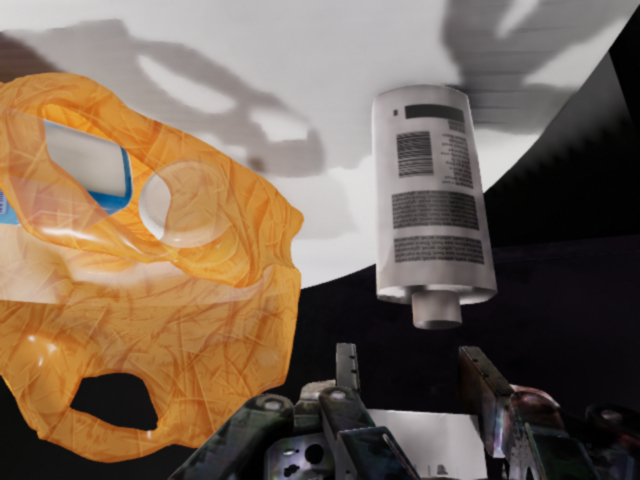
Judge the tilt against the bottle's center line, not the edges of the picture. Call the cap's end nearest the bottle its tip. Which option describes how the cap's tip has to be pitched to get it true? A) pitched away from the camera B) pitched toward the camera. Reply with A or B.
B
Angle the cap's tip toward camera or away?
toward
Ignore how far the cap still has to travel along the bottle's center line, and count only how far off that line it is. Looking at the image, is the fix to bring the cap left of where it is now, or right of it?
The fix is to bring it right.
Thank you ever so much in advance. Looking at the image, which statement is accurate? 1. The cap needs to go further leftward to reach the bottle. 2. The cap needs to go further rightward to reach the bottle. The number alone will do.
2
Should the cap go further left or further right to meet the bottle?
right
